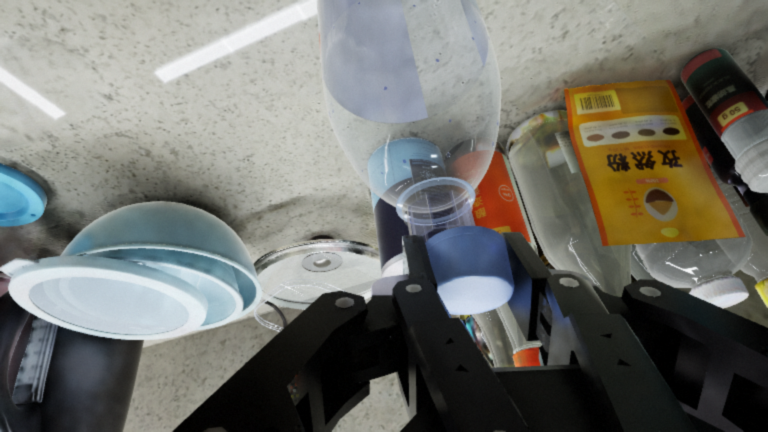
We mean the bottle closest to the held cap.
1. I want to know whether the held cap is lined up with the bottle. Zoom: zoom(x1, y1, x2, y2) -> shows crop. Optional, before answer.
zoom(380, 190, 540, 350)
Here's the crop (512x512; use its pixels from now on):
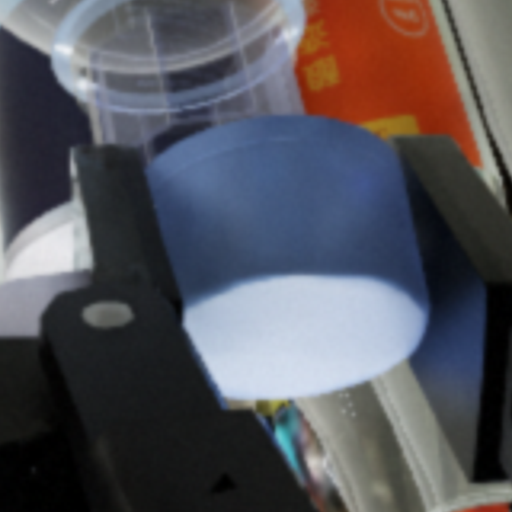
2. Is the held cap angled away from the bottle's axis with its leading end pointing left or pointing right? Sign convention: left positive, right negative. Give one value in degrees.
-4
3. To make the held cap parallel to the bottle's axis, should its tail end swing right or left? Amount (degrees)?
right, 4°
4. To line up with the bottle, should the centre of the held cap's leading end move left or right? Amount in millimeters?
left, 5.9 mm
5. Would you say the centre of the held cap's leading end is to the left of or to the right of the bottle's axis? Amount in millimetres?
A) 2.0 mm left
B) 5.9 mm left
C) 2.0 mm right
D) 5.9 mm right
D
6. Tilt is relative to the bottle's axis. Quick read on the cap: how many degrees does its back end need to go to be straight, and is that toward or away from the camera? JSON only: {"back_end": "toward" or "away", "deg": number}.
{"back_end": "away", "deg": 5}
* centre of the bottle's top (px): (205, 166)
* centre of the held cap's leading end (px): (265, 192)
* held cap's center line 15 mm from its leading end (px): (284, 311)
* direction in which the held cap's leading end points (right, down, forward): [-0.03, -0.79, 0.61]
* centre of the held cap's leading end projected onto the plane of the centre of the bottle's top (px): (257, 156)
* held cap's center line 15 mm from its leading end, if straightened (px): (295, 315)
